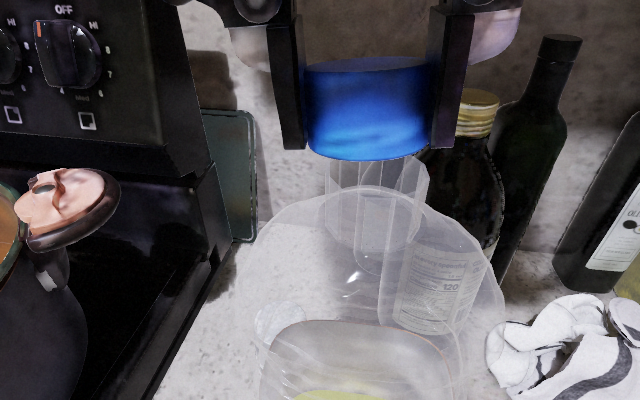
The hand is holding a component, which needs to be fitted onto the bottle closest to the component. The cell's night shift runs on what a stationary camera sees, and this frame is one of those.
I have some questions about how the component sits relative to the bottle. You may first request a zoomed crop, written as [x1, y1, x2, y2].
[250, 50, 460, 260]
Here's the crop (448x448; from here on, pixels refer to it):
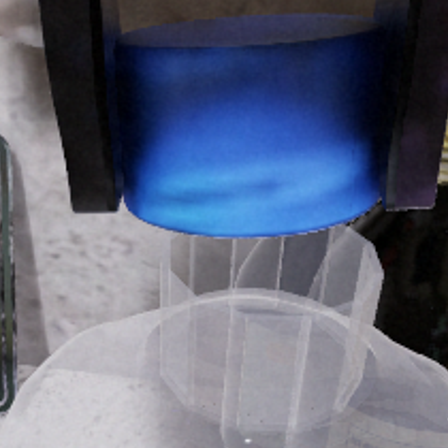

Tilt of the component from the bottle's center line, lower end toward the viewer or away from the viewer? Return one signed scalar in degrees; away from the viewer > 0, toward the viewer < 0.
-9

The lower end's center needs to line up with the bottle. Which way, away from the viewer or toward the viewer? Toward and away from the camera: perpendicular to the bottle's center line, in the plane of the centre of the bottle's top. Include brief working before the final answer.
Lower end at (249, 196), bottle at (269, 256)
Gap along the axis ≈ 7.3 mm
Pushed straight on, it lands at (246, 234)
Its miss has a component of 20.1 px away from the viewer
Scale that way ≈ 3.06 px/mm
Offset = 20.1 / 3.06 = 6.6 mm
So: Toward

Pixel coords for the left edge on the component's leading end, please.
(125, 198)

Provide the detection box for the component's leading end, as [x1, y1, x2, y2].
[124, 162, 381, 241]

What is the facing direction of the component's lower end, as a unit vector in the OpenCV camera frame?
[0.07, 0.89, 0.45]

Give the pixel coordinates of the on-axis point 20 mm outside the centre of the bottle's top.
(281, 141)

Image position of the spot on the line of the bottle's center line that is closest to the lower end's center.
(273, 217)

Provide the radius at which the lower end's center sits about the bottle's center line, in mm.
7.8
